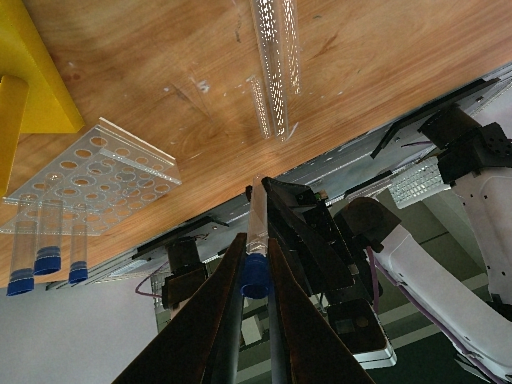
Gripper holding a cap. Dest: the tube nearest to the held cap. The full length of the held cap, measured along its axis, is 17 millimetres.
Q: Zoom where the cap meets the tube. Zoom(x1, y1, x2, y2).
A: zoom(210, 230, 310, 330)
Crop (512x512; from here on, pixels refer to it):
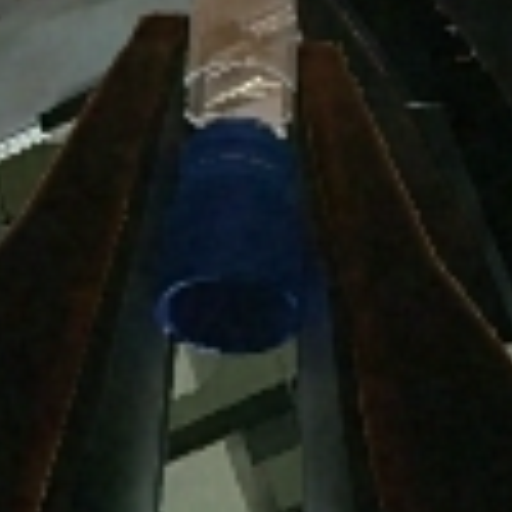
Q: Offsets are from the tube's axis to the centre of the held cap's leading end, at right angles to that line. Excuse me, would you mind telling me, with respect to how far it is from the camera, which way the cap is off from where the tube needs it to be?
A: Too far from the camera
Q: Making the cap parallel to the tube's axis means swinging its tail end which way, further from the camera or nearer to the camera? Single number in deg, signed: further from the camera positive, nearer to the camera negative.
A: 2
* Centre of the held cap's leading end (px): [237, 146]
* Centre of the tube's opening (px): [238, 100]
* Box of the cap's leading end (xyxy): [182, 109, 291, 180]
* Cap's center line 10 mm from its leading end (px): [233, 240]
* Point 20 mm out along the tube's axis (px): [228, 301]
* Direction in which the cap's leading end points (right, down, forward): [0.04, -0.53, 0.85]
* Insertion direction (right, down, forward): [0.04, -0.57, 0.82]
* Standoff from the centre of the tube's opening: 3.9 mm
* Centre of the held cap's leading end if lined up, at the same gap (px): [236, 133]
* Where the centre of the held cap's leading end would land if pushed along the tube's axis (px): [238, 113]
